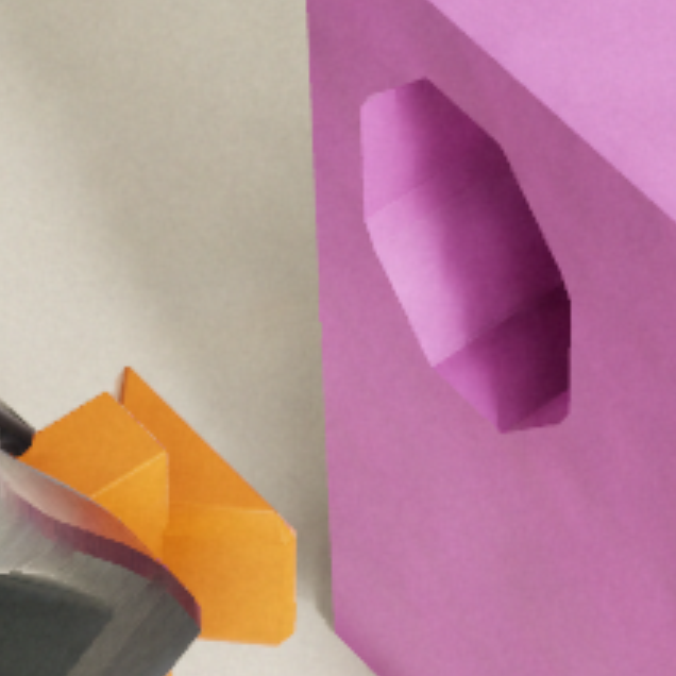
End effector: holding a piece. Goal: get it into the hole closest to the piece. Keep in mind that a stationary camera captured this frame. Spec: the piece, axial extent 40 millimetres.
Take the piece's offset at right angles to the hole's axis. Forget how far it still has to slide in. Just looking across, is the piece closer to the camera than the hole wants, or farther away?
farther away
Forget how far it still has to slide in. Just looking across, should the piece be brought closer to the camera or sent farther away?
closer
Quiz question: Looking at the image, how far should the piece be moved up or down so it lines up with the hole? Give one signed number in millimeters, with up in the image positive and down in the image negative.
+4.6 mm
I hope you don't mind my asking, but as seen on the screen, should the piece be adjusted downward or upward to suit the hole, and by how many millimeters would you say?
Upward, 4.6 mm
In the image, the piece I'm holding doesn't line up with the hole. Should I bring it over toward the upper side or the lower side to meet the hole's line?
upper
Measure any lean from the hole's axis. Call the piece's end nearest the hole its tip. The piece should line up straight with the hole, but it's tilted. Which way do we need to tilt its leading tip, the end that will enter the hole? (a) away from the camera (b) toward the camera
b
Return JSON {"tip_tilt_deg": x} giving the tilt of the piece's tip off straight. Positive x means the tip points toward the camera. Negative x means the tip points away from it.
{"tip_tilt_deg": -2}
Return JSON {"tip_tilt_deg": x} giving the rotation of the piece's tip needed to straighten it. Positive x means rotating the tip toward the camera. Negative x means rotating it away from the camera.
{"tip_tilt_deg": 2}
